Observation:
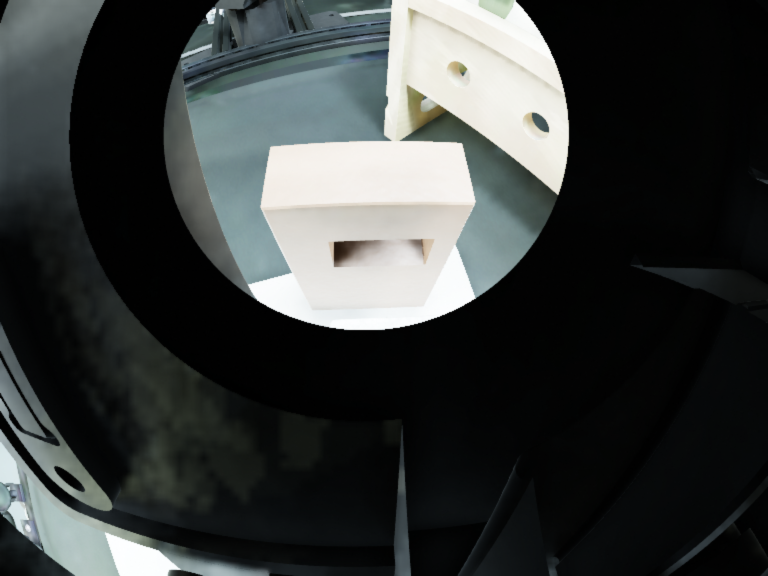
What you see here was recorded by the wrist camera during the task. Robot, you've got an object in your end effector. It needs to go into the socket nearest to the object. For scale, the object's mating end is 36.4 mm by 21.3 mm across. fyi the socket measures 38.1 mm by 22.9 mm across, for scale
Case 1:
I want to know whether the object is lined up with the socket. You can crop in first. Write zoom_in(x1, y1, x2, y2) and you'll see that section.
zoom_in(280, 160, 510, 390)
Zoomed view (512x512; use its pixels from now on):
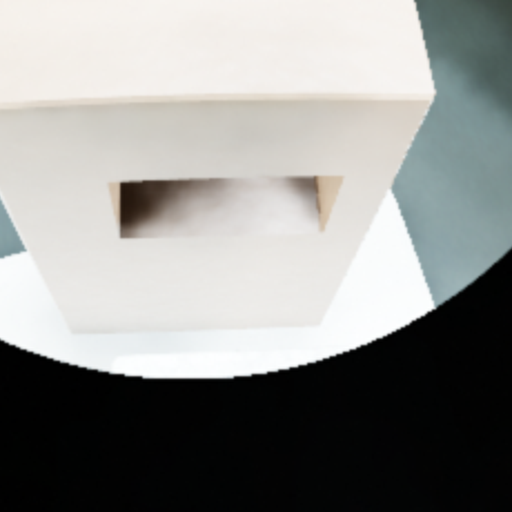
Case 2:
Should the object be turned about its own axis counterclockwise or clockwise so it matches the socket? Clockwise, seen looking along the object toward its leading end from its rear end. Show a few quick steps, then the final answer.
Across its leading end, its midline runs from [119, 372] to [350, 361]
Matched to the socket, that would run from [119, 371] to [349, 361]
So it's rolled about 2° counterclockwise
=> clockwise
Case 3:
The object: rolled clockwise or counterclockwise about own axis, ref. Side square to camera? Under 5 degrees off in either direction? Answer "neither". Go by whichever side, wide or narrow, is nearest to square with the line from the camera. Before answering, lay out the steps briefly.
Across its leading end, its midline runs from [119, 372] to [350, 361]
Square to the camera, that would run from [120, 373] to [351, 360]
So it's rolled about 2° clockwise
=> neither
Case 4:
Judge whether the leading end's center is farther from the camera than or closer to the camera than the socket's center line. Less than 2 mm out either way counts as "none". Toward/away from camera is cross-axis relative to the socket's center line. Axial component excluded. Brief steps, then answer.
Leading end at [235, 367], socket at [224, 209]
Gap along the axis ≈ 28.8 mm
Pushed straight in, it lands at [226, 200]
Its miss has a component of 8.8 px closer to the camera
Scale that way ≈ 2.59 px/mm
Offset = 8.8 / 2.59 = 3.4 mm
=> closer
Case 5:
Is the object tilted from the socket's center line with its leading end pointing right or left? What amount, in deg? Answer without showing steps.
0 degrees
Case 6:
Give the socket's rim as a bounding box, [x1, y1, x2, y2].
[107, 175, 344, 239]
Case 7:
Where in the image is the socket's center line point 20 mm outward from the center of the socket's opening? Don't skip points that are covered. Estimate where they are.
[230, 320]
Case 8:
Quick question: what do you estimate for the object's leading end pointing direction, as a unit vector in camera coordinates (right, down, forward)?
[-0.05, -0.94, 0.34]
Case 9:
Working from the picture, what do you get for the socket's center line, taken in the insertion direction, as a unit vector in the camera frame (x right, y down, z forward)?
[-0.05, -0.94, 0.34]
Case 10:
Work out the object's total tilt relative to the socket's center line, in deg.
1 degree
